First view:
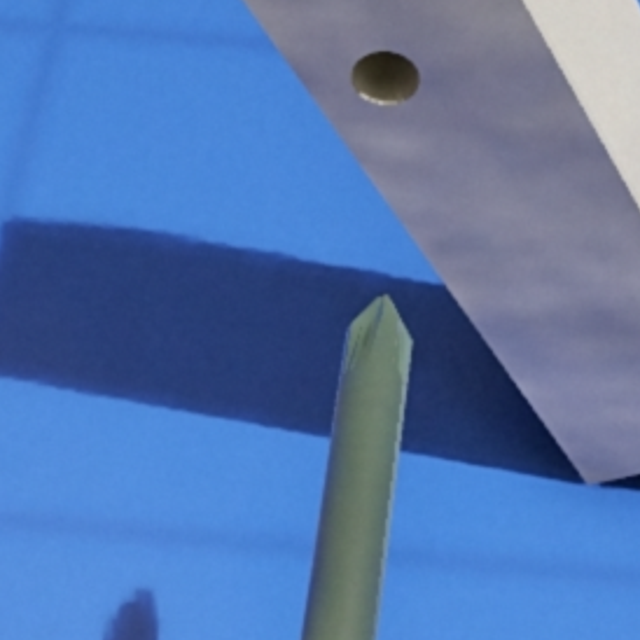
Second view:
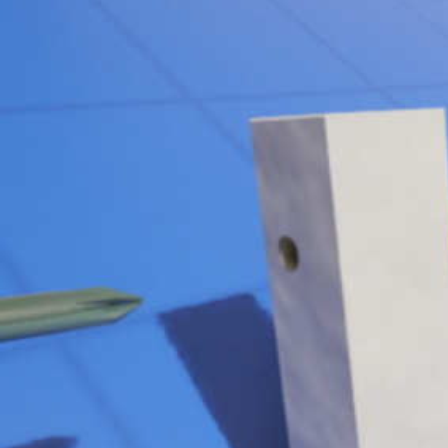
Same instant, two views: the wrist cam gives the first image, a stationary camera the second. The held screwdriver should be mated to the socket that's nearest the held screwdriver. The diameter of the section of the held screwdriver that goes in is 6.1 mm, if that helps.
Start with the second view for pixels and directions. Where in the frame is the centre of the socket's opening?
[288, 254]
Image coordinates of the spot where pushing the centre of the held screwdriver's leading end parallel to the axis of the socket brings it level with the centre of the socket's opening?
[296, 267]
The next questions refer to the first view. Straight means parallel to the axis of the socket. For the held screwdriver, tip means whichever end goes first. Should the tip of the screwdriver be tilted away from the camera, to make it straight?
No
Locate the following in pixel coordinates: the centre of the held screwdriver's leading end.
[384, 300]
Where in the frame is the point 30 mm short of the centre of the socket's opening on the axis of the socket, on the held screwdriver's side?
[348, 307]
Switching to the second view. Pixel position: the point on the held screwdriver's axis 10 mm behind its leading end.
[73, 310]
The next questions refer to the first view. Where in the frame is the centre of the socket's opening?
[385, 78]
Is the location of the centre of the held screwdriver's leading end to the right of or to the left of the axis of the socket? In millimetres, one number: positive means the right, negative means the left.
3.2
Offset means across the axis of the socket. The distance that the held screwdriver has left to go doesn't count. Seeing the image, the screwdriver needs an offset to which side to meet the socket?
The left
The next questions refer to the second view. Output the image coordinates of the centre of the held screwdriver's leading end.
[141, 300]
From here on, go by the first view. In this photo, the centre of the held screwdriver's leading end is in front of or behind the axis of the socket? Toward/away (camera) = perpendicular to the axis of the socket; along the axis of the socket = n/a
Behind
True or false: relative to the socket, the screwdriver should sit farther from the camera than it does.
False
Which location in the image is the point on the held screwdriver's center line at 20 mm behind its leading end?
[363, 458]
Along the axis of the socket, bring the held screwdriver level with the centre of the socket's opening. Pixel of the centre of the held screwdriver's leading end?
[415, 87]
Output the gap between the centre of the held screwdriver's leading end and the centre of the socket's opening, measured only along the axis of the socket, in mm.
28.0 mm
